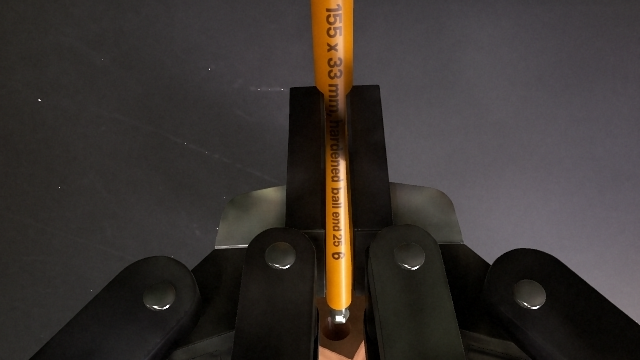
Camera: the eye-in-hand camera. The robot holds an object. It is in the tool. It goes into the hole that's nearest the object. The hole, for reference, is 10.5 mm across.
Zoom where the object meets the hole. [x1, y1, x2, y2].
[280, 230, 410, 360]
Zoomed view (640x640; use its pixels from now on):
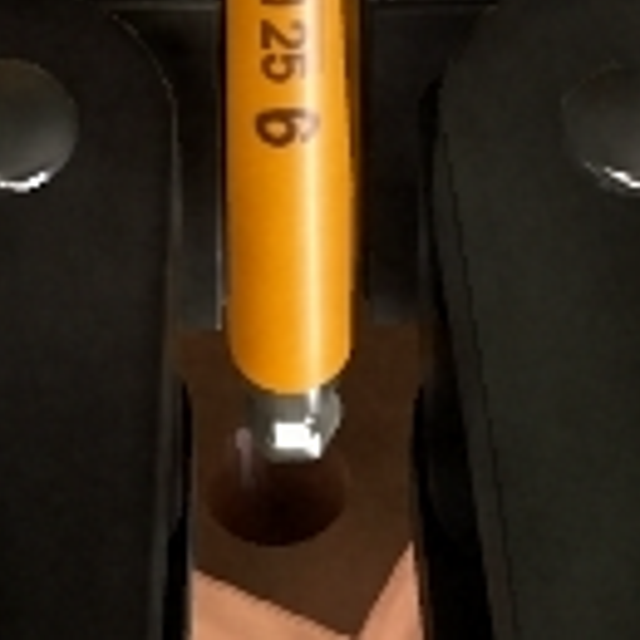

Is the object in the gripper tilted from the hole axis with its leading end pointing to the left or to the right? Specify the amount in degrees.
left, 1 degree

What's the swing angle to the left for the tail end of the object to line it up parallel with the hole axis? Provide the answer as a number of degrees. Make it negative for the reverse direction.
1

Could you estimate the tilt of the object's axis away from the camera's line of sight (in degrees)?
27 degrees

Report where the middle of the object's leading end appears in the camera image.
(292, 427)

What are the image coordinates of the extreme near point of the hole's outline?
(278, 546)

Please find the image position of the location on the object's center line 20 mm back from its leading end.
(289, 272)

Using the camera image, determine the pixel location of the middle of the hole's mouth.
(275, 482)

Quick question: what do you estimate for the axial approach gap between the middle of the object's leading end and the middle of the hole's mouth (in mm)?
17 mm

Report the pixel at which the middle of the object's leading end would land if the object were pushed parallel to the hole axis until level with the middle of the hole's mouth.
(297, 576)

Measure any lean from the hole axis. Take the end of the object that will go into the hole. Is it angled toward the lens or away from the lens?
Away from the lens

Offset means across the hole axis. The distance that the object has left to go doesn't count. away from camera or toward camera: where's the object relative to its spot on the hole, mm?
toward camera, 8 mm

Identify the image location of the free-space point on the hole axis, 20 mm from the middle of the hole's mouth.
(267, 306)

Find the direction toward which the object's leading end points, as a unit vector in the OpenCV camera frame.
[0.03, 0.63, 0.78]

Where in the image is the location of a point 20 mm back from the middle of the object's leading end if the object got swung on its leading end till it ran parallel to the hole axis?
(284, 232)
